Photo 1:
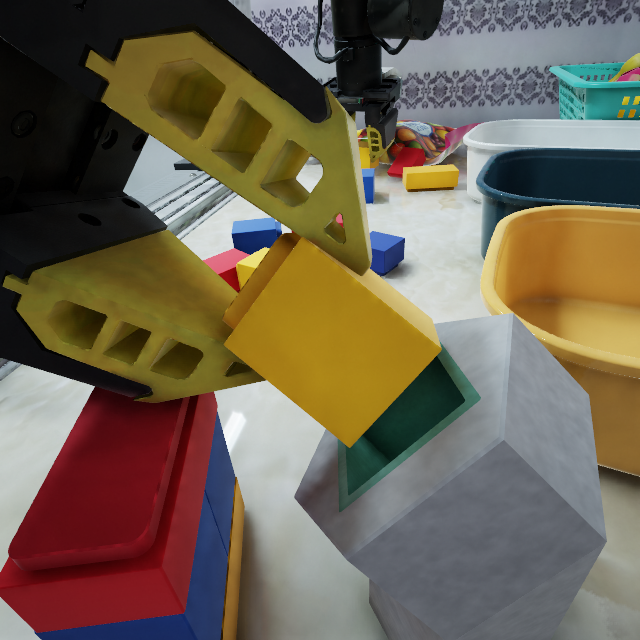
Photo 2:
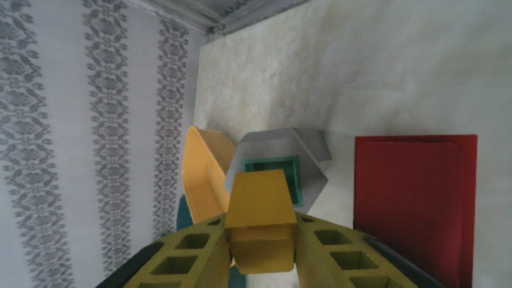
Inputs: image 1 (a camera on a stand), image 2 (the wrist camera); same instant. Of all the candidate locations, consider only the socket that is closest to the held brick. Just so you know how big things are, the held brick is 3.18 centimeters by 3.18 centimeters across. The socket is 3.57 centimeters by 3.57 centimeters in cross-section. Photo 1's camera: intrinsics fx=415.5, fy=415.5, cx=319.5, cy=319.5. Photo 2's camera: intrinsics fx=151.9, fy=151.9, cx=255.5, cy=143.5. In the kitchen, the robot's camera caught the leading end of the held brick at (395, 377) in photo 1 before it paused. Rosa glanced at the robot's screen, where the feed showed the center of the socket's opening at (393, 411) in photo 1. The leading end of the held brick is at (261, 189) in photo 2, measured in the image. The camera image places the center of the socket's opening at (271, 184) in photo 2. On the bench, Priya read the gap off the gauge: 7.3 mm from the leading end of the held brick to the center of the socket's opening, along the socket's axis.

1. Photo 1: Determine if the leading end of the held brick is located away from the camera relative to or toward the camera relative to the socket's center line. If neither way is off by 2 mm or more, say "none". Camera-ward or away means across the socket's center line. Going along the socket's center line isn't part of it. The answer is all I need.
toward
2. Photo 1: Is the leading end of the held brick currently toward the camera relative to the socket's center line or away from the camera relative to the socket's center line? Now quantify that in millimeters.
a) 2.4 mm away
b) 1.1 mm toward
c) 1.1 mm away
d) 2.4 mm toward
d
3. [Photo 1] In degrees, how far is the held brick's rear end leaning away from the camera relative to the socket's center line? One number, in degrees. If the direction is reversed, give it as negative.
12
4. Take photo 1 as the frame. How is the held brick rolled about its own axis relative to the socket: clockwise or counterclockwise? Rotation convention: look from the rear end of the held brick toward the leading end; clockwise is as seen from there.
clockwise
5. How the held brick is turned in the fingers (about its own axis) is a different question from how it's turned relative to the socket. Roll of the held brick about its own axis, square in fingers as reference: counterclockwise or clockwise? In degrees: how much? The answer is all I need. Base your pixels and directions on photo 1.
5° counterclockwise
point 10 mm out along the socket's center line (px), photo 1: (367, 387)
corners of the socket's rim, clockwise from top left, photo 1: (344, 418), (429, 344), (466, 400), (348, 496)
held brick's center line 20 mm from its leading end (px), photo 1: (335, 328)
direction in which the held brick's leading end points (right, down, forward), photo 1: [0.78, 0.63, -0.02]
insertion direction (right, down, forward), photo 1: [0.71, 0.68, 0.18]
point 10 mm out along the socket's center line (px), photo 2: (271, 192)
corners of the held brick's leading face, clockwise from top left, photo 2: (234, 173), (283, 168), (284, 203), (242, 207)
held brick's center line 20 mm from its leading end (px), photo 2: (262, 214)
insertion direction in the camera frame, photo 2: [0.15, -0.30, 0.94]
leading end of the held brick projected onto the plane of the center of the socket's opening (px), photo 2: (262, 183)
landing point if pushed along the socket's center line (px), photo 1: (414, 395)
